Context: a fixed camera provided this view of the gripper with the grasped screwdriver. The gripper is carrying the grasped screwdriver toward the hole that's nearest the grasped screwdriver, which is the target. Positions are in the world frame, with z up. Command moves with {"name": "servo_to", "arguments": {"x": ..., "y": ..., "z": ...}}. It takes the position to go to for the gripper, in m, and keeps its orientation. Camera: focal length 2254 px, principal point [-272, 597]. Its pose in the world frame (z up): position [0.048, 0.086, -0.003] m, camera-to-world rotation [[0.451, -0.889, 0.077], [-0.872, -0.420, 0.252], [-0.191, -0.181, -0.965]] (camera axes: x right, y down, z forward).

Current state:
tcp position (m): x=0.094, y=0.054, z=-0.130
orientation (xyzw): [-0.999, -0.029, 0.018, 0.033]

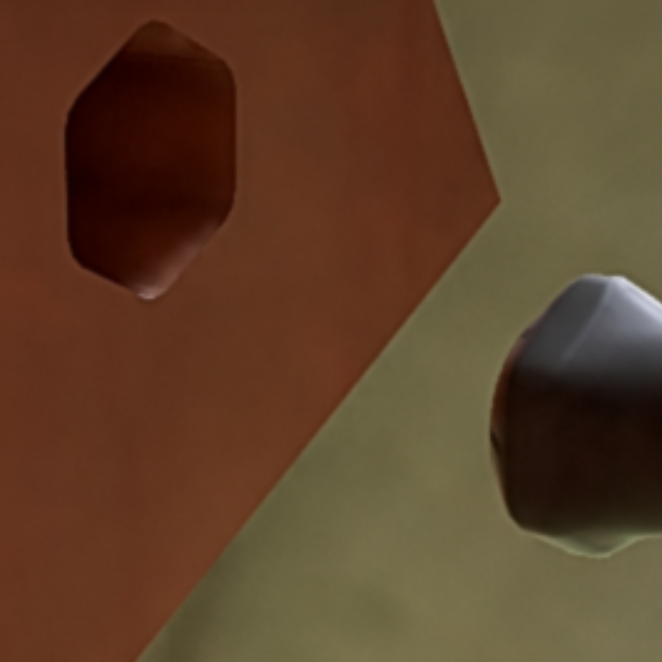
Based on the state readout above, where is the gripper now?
x=0.094, y=0.054, z=-0.130
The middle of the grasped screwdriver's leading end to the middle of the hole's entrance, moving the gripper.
{"name": "servo_to", "arguments": {"x": 0.102, "y": 0.084, "z": -0.137}}
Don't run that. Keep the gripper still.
{"name": "servo_to", "arguments": {"x": 0.094, "y": 0.054, "z": -0.130}}
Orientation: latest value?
[-0.999, -0.029, 0.018, 0.033]
